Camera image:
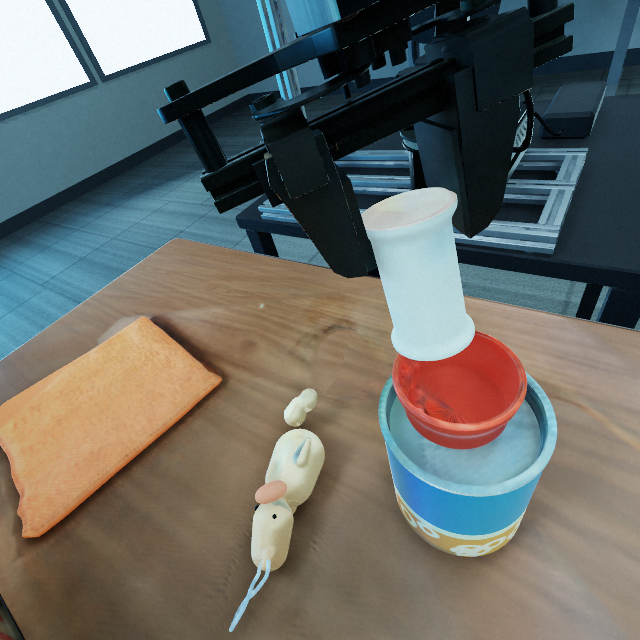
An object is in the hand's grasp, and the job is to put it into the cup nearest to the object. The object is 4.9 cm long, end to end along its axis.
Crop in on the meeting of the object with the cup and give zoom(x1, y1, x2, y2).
zoom(280, 180, 610, 510)
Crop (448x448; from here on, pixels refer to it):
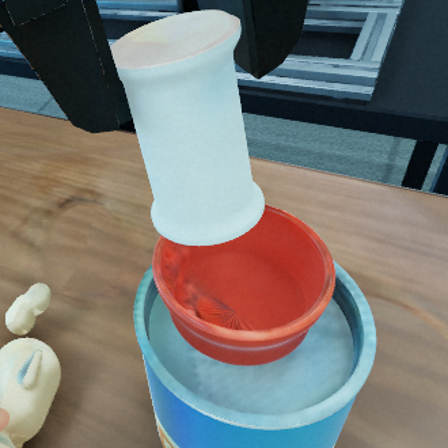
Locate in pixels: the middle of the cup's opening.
(238, 260)
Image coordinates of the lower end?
(206, 209)
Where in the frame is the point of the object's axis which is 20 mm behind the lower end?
(193, 147)
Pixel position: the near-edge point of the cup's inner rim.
(239, 329)
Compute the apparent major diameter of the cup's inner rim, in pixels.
166
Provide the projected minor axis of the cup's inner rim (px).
124
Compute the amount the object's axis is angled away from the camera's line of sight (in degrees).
52
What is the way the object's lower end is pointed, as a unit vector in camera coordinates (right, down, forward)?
[0.32, 0.79, 0.51]
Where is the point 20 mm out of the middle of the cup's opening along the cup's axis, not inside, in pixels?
(240, 211)
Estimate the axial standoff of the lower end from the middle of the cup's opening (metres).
0.0147
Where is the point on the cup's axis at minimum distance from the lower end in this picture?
(240, 225)
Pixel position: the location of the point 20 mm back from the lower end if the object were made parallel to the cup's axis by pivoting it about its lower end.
(205, 153)
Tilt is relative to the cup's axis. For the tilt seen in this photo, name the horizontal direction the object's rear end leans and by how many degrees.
Left, 9°
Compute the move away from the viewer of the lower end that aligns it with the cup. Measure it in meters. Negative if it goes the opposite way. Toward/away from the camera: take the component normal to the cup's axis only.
-0.0051
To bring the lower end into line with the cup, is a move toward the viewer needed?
Yes
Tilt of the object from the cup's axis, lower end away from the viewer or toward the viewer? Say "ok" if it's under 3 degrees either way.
Toward
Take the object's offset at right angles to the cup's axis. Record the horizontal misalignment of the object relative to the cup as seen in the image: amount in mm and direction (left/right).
8.5 mm left
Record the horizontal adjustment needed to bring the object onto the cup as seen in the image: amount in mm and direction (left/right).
8.5 mm right
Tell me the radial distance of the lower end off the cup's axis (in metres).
0.0099
